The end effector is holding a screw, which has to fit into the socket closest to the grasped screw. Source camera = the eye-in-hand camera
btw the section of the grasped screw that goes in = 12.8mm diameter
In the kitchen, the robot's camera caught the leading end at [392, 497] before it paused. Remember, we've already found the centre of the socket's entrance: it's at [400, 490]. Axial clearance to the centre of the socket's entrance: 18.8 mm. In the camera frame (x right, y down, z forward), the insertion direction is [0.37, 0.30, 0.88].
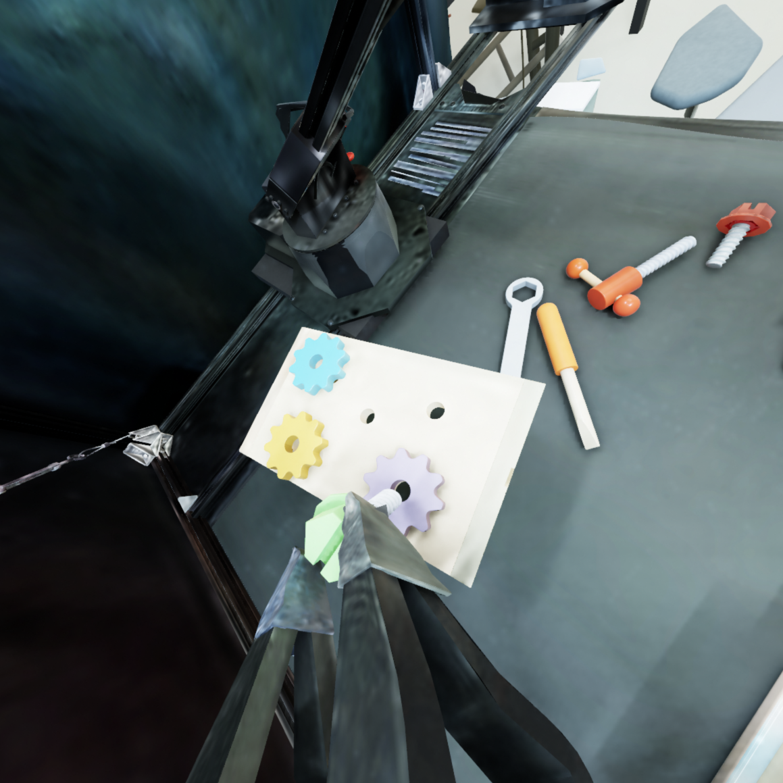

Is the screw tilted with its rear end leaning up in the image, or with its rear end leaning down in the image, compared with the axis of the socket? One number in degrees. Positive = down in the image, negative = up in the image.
20.9

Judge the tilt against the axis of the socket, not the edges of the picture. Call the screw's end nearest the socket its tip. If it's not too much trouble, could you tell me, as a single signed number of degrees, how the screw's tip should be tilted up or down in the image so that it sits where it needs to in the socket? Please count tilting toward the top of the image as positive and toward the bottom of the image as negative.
-20.9°

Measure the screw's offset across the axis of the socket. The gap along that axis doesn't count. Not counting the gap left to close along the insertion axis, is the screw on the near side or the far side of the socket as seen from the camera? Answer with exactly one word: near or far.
near

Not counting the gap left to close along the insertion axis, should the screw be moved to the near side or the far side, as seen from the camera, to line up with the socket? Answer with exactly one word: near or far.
far

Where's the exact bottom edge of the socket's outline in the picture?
[398, 501]

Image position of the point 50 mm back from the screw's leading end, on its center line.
[345, 537]

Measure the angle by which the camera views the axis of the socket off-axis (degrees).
18.6 degrees

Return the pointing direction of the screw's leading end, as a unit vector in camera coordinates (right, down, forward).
[0.42, -0.06, 0.91]

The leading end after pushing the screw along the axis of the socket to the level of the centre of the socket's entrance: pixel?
[403, 499]
